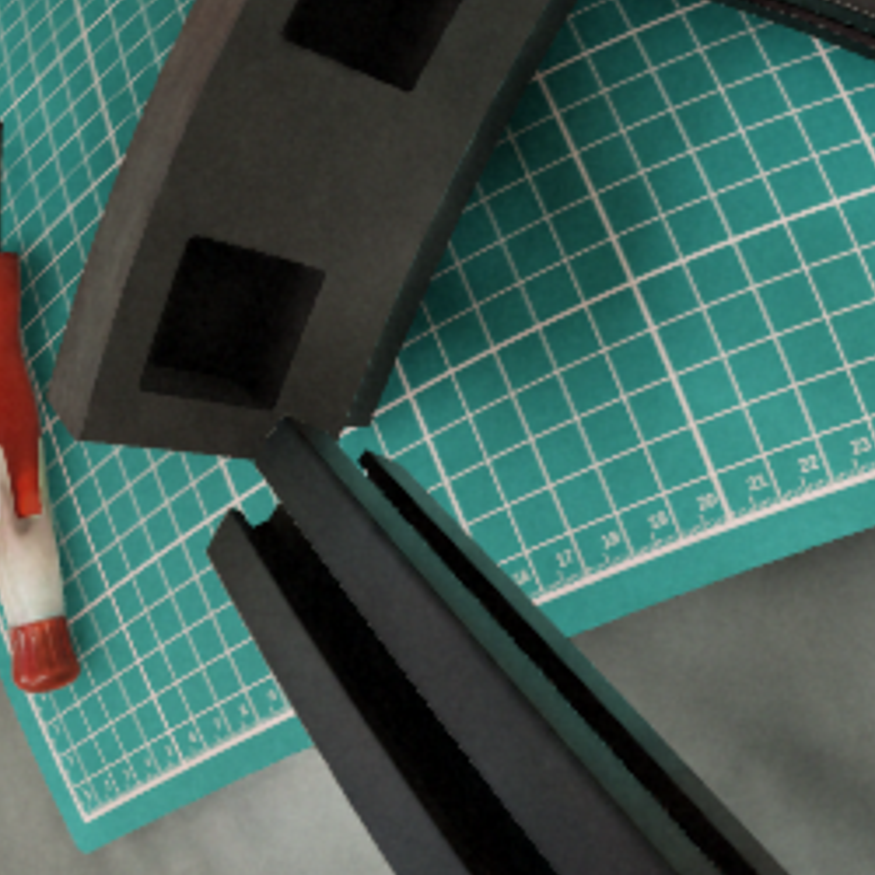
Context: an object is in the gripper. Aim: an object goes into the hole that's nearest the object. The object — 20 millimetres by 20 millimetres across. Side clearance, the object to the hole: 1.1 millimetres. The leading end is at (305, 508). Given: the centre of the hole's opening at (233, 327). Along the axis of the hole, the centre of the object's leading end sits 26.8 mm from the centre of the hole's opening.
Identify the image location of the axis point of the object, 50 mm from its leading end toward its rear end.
(503, 766)

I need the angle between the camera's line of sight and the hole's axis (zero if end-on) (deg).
25°

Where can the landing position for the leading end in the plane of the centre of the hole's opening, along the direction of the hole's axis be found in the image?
(229, 440)

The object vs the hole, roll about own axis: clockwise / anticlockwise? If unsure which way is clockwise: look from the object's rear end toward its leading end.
clockwise

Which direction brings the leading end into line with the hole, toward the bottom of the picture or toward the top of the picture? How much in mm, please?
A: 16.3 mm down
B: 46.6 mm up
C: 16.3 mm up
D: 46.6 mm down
C

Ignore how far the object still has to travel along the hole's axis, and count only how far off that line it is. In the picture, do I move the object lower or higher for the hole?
Move it higher in the picture.

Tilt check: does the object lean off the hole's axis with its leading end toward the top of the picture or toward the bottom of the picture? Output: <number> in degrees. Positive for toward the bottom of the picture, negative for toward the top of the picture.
-2

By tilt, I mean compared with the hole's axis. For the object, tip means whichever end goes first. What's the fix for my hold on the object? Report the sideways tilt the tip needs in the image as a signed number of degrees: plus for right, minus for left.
-6°

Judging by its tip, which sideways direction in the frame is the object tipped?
Right
